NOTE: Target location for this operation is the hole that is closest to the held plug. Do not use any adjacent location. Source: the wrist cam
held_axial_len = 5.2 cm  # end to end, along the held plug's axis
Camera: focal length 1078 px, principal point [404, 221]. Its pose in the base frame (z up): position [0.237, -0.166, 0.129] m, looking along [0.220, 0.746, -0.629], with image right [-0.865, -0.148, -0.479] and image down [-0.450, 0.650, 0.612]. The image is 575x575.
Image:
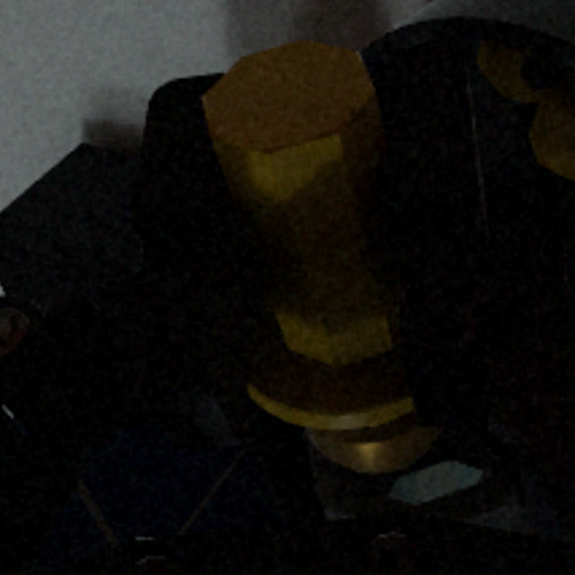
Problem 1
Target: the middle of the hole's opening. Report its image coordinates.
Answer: [421, 431]
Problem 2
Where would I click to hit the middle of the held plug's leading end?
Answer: [382, 422]
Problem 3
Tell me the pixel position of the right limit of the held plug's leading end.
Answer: [444, 404]
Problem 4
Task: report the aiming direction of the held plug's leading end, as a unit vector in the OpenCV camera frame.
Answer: [0.15, 0.70, 0.70]
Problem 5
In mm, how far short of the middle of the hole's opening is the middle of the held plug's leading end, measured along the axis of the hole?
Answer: 4 mm
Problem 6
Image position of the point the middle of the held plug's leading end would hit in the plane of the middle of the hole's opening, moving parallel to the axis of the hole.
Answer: [388, 442]
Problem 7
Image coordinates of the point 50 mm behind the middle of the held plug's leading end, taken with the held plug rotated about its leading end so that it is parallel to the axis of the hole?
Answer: [285, 77]
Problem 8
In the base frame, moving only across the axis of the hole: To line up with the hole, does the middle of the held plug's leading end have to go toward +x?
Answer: No
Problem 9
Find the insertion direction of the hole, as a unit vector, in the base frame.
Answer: [-0.36, 0.93, 0.00]
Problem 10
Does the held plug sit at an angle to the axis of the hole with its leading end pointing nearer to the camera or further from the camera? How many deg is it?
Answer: Further, 6 deg
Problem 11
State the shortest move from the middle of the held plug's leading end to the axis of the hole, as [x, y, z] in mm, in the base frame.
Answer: [-2.9, -1.1, -3.1]
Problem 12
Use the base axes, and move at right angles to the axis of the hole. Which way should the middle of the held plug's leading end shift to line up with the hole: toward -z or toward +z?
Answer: -z
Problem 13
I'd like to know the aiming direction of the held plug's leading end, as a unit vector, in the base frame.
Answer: [-0.29, 0.95, -0.08]
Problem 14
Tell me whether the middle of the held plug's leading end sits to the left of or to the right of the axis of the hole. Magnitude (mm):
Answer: Left, 4 mm
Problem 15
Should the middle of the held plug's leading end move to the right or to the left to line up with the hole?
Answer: Right
